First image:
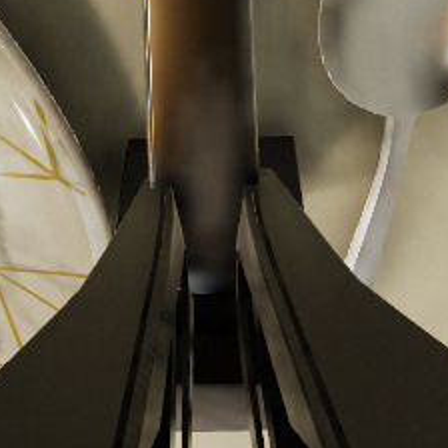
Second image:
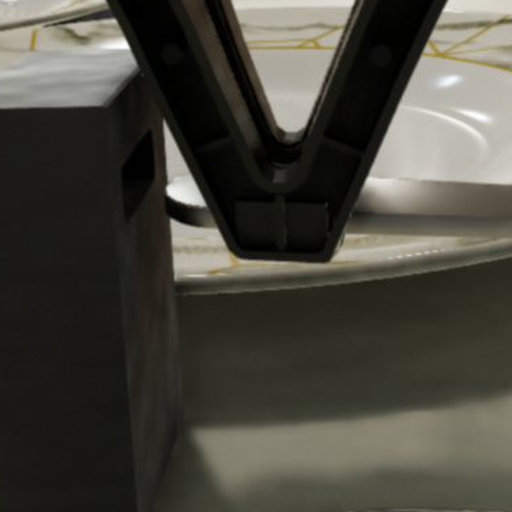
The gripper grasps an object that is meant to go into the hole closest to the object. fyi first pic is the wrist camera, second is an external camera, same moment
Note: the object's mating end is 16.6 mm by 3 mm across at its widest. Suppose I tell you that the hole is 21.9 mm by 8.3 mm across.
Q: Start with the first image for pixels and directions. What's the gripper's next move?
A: Swing the object's back end 3 deg toward the viewer, pivoting on its leading end. Roll it 3 deg clockwise, as seen from its back end. Shift the object 3.9 mm toward the viewer. Then guide it straight in.
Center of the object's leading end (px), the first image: (209, 287)
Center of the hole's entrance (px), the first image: (221, 315)
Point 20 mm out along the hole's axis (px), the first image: (219, 245)
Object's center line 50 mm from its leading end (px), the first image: (196, 34)
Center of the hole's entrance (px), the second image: (139, 173)
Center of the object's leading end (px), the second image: (165, 196)
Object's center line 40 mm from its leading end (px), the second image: (461, 208)
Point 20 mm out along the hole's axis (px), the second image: (284, 172)
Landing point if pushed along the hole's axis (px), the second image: (143, 196)
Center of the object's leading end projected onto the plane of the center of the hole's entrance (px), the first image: (210, 297)
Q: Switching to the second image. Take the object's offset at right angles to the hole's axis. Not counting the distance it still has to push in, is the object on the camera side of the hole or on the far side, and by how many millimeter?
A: On the far side, 2.9 mm.
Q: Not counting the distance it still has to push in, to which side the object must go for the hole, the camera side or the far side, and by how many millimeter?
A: To the camera side, 2.9 mm.
